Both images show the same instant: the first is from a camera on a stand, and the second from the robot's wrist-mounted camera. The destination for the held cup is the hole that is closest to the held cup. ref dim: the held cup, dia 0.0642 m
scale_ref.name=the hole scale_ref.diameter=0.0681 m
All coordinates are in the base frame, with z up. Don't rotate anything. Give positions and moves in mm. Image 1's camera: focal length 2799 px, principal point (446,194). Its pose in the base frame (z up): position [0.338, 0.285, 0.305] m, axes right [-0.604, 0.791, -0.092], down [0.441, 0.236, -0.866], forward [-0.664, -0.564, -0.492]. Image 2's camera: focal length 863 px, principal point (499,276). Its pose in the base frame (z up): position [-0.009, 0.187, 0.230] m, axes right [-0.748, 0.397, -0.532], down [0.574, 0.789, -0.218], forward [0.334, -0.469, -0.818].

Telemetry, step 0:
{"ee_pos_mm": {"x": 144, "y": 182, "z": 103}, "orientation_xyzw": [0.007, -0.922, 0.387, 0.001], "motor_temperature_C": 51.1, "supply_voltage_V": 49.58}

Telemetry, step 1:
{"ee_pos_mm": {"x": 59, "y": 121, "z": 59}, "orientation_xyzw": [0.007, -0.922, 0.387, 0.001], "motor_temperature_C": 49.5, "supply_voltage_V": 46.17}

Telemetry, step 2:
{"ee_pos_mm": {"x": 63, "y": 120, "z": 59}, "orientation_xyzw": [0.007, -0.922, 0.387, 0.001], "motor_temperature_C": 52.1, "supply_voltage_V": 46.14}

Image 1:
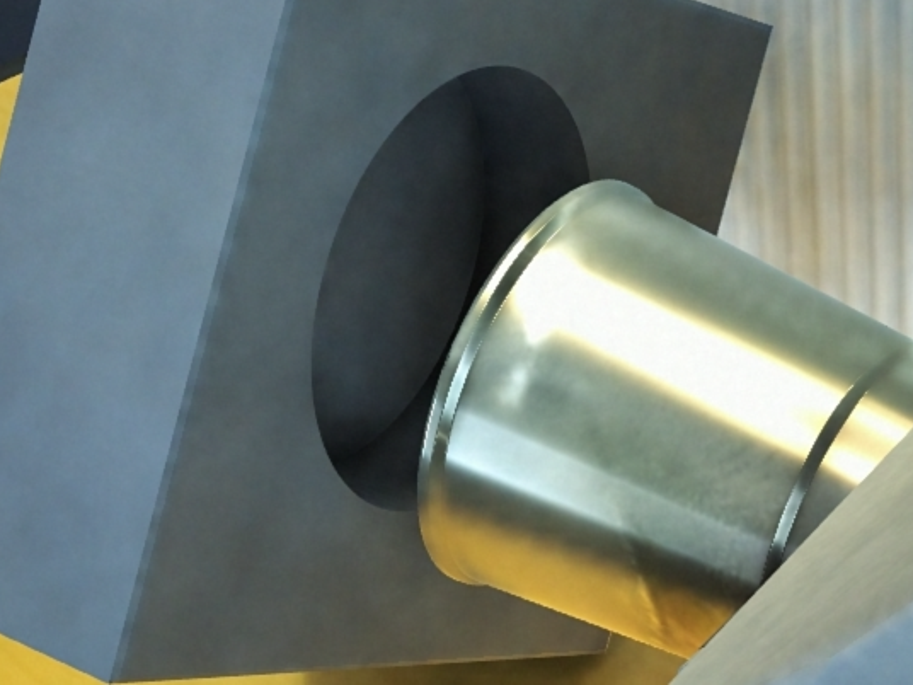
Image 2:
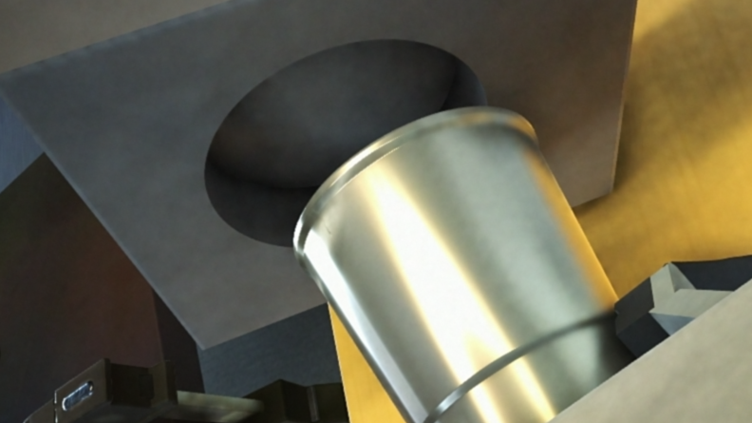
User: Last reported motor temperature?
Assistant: 52.1 C
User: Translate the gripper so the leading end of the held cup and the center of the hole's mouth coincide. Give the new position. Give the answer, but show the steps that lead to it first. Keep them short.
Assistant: Now at {"x": 63, "y": 120, "z": 59}
Move by {"x": 3, "y": -11, "z": 14}
x: 63 + 3 = 66
y: 120 - 11 = 109
z: 59 + 14 = 73
Answer: {"x": 66, "y": 109, "z": 73}
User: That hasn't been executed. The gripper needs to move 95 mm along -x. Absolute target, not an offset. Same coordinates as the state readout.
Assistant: {"x": -32, "y": 120, "z": 59}
